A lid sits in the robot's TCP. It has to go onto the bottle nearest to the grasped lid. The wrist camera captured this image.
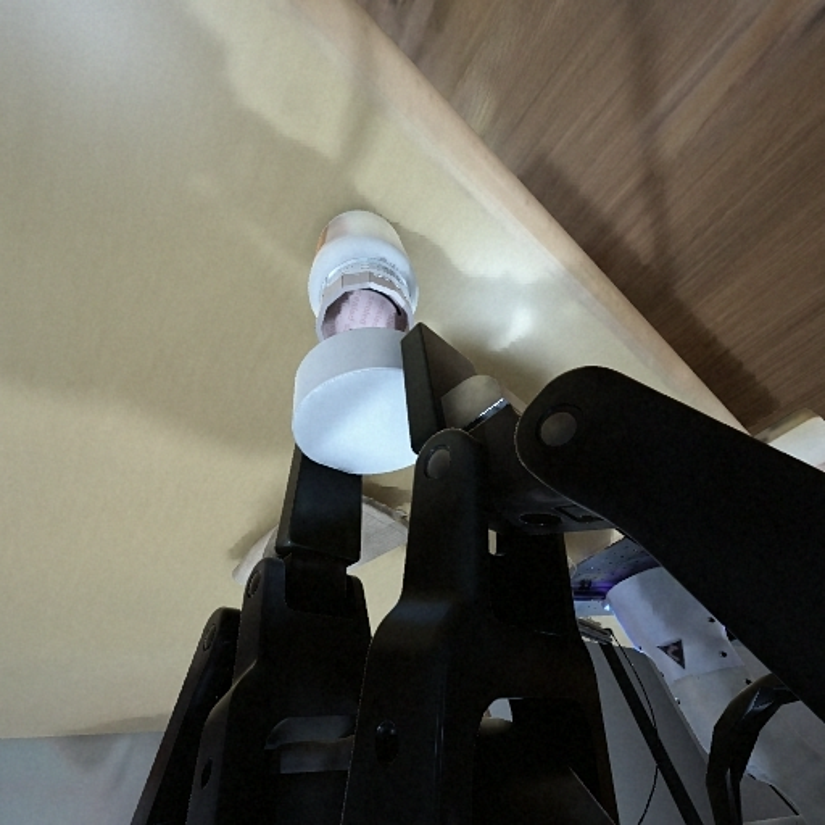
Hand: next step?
Swing the lid's back end 8° to the near side, pivoting on its leading end. Then guide it straight on.
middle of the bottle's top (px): [366, 332]
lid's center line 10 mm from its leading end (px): [374, 412]
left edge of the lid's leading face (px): [296, 396]
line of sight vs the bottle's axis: 27°
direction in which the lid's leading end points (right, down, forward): [-0.17, -0.73, 0.66]
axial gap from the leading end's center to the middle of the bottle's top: 37.1 mm
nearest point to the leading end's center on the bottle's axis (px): [372, 388]
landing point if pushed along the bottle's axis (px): [366, 332]
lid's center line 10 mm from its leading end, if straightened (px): [373, 409]
